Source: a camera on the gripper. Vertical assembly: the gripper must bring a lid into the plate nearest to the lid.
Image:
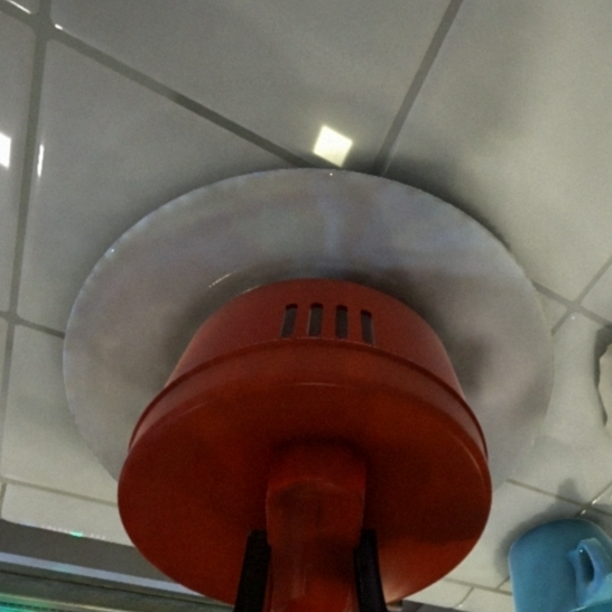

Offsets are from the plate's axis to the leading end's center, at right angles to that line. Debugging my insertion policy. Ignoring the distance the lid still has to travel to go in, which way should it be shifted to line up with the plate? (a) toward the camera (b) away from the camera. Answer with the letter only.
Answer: b
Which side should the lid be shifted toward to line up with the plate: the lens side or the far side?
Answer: the far side
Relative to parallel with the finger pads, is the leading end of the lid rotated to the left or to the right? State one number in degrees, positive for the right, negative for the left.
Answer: 2
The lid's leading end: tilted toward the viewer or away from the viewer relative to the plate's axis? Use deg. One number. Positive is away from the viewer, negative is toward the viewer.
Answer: -1
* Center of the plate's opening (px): (318, 418)
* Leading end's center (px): (322, 405)
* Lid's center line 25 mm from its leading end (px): (320, 445)
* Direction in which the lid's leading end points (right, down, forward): [-0.07, -0.56, 0.83]
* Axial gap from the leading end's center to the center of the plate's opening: 0.0024 m
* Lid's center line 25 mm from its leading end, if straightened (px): (321, 444)
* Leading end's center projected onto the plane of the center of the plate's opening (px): (322, 401)
